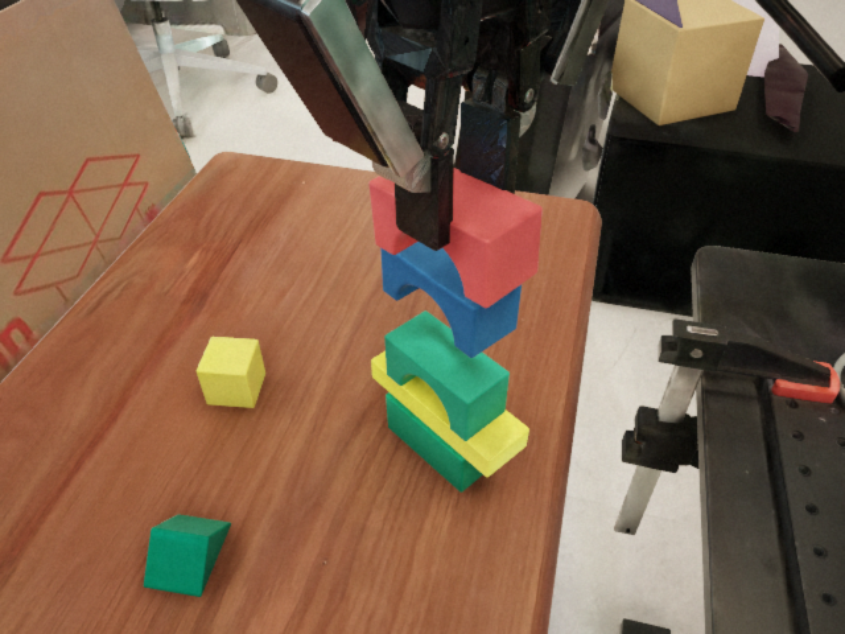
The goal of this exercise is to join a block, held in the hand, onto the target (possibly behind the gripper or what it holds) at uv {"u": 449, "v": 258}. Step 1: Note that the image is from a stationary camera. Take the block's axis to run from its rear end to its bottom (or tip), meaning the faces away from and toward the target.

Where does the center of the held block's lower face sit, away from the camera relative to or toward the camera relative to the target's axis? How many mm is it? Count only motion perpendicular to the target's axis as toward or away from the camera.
Toward, 23 mm
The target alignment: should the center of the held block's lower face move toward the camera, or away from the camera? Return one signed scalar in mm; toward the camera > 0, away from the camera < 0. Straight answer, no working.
-23
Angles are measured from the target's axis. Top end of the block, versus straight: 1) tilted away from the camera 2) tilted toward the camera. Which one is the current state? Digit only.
1
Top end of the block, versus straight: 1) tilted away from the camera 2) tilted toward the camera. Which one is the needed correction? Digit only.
2
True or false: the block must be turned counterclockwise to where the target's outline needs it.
False
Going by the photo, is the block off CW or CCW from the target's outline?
It's off 3° CCW.
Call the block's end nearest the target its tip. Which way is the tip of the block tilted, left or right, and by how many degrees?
Right, 2 degrees
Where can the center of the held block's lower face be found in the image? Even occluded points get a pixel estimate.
(453,259)
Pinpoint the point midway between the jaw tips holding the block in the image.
(456,218)
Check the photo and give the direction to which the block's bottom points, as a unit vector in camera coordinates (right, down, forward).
[0.04, 0.76, 0.65]
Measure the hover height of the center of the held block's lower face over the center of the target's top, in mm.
18 mm
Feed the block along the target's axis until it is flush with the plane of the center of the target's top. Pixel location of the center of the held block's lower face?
(452,293)
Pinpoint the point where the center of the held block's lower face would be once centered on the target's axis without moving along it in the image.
(450,224)
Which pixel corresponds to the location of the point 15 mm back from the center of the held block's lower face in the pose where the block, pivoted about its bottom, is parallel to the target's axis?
(454,227)
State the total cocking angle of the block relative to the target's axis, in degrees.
3°
